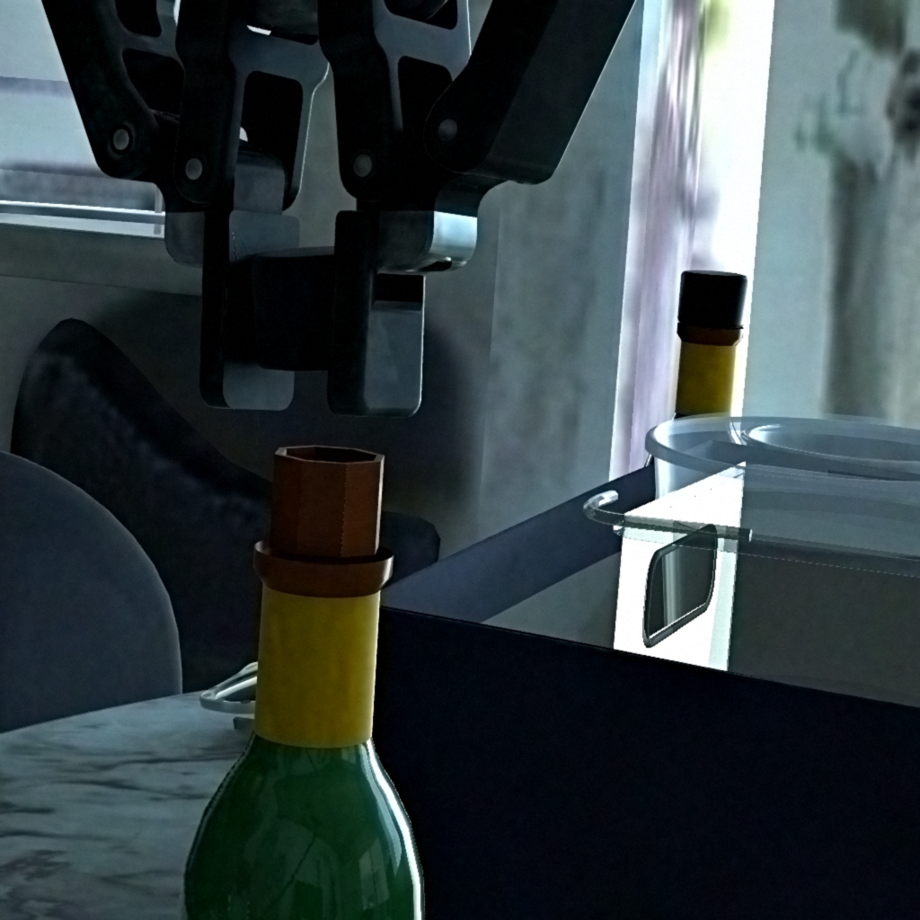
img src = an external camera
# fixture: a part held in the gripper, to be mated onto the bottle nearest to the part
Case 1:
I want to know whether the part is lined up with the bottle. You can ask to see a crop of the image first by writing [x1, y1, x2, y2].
[150, 190, 480, 520]
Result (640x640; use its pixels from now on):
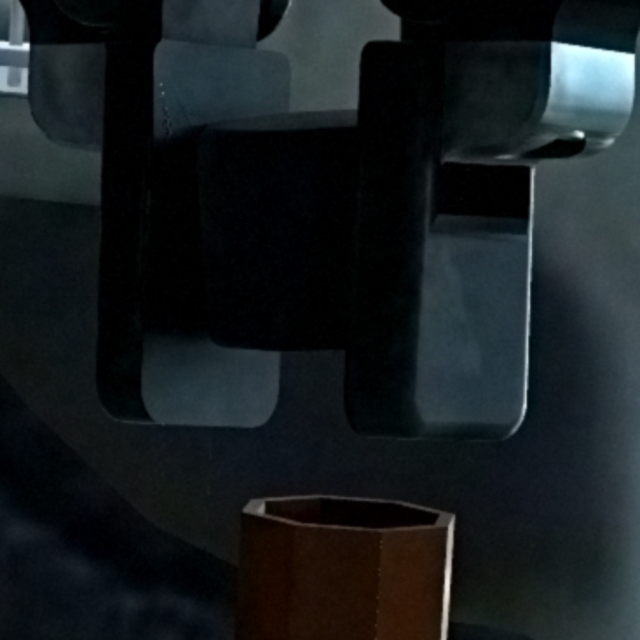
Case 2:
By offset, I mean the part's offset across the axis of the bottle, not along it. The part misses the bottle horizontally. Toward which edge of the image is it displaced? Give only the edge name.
left
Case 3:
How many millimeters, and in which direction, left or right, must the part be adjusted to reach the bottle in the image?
2 mm, right
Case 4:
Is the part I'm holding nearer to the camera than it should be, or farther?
It's nearer than it should be.
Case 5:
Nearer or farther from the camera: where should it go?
farther
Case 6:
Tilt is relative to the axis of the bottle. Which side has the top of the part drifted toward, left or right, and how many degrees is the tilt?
Left, 7°
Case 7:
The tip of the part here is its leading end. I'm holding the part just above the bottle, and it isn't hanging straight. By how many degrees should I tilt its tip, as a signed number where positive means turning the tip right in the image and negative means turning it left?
-7°
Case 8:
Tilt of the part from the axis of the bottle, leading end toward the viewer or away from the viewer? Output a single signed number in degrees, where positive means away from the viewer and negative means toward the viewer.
0
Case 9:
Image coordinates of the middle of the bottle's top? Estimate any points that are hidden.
[348, 512]
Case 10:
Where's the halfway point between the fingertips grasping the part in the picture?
[310, 429]
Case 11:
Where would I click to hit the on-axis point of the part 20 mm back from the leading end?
[327, 134]
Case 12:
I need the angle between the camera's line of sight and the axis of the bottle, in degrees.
81 degrees
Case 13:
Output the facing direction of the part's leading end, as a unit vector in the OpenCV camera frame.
[0.05, 0.99, 0.16]
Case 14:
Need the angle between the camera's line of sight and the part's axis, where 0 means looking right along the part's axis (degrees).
83 degrees
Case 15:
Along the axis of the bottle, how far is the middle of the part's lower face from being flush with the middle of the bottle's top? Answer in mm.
18 mm
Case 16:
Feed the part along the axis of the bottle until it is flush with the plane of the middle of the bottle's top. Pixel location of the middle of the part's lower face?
[329, 515]
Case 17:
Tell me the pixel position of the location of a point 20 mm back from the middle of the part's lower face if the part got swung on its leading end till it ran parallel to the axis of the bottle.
[352, 134]
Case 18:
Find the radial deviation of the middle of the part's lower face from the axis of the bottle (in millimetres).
3 mm
